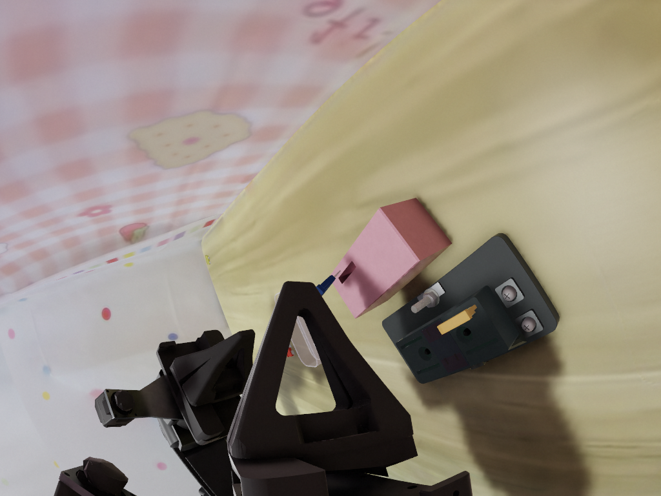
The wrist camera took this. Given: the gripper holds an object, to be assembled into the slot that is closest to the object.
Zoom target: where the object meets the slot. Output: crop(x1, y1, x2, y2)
crop(280, 240, 380, 340)
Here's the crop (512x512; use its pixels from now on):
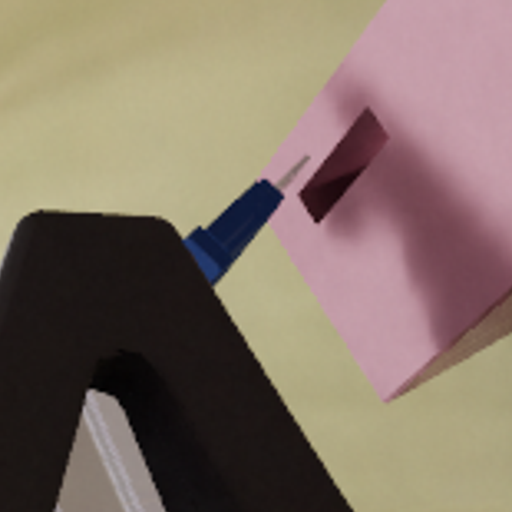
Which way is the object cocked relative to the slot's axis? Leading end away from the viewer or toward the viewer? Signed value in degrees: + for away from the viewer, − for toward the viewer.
5
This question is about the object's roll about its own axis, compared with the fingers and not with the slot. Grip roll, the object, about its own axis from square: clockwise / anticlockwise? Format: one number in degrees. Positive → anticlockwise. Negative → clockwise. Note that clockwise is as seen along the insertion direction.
1
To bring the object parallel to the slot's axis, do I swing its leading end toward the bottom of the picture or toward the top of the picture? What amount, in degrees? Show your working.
Leading end at [283, 189]
10 mm back along its center line: [223, 246]
If it were straight, that would be at [204, 222]
The difference has a component of 29.2 px toward the bottom of the picture
At about 10.29 px/mm, that's 29.2 / 10.29 = 2.8 mm
Its back end leans asin(2.8 / 10) = 16° that way, so its leading end points toward the top of the picture
Final answer: Down, 16°
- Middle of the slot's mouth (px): [341, 168]
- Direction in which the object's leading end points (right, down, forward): [0.59, -0.50, 0.63]
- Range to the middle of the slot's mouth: 16.0 cm
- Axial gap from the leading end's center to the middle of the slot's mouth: 8.1 mm
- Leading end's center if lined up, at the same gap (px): [282, 193]
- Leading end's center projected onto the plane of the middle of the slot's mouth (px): [342, 163]
